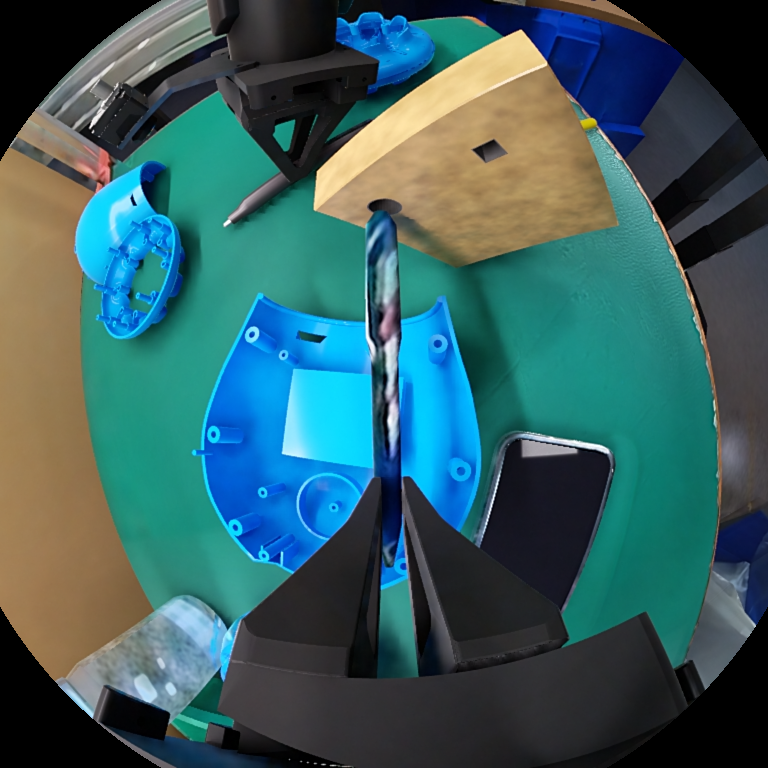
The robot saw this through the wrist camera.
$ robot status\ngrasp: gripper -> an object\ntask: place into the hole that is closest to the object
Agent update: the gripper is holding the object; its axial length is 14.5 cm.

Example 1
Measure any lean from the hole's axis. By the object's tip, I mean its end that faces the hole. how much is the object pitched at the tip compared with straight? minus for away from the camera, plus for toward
+4°
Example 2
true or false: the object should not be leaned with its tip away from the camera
false
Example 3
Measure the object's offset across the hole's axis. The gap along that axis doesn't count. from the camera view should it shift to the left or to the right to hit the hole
to the right
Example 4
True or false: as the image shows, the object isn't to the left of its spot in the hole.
False
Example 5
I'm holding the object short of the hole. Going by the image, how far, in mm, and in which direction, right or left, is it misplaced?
1.5 mm, left
